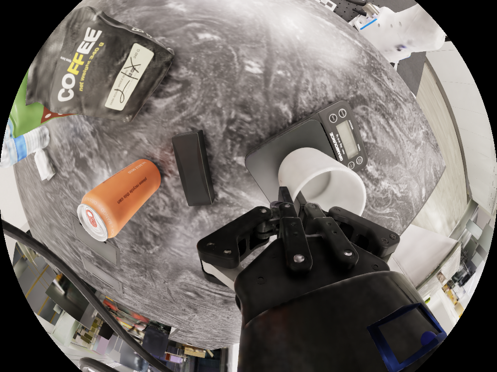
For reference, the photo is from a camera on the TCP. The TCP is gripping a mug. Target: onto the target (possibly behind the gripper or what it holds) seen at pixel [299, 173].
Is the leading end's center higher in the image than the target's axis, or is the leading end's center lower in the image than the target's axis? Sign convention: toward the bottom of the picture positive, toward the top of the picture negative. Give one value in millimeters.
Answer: -4.5
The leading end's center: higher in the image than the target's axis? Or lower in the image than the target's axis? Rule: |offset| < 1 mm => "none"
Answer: higher
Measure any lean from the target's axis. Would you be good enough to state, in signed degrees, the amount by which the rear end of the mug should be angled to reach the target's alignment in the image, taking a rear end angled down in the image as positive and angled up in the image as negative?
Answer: +2°
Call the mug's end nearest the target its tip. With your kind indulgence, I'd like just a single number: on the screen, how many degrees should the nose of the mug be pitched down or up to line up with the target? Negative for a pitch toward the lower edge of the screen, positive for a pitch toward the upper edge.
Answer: +2°
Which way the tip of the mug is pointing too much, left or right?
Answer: It points too much to the right.
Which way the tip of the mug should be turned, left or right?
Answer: It should be turned to the left.
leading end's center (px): (305, 174)
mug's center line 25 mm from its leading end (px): (310, 181)
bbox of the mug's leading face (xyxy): [278, 147, 330, 199]
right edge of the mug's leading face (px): (330, 175)
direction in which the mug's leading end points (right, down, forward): [0.05, -0.39, 0.92]
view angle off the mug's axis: 25 deg
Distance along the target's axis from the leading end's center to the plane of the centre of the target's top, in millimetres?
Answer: Hard to tell from this far: about 8 to 35 mm. A closer look would settle it.
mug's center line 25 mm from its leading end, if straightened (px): (311, 181)
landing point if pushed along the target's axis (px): (301, 170)
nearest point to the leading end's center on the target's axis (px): (302, 177)
